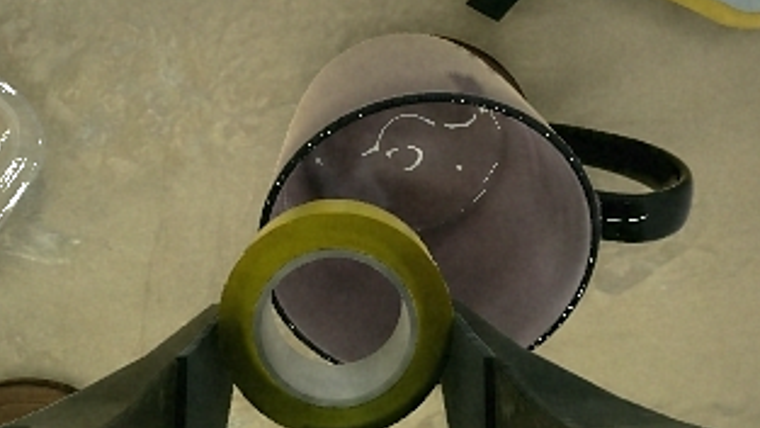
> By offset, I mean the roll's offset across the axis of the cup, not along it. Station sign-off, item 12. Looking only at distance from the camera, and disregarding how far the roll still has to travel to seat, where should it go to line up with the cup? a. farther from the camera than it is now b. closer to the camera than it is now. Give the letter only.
a

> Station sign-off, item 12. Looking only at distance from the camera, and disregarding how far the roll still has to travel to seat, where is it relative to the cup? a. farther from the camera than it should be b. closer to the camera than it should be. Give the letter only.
b

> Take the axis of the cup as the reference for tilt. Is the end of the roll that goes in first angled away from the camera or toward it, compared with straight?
away

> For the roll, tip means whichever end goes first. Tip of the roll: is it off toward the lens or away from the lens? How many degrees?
Away from the lens, 17.8°

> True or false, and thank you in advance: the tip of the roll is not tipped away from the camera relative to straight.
False

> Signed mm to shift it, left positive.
-23 mm
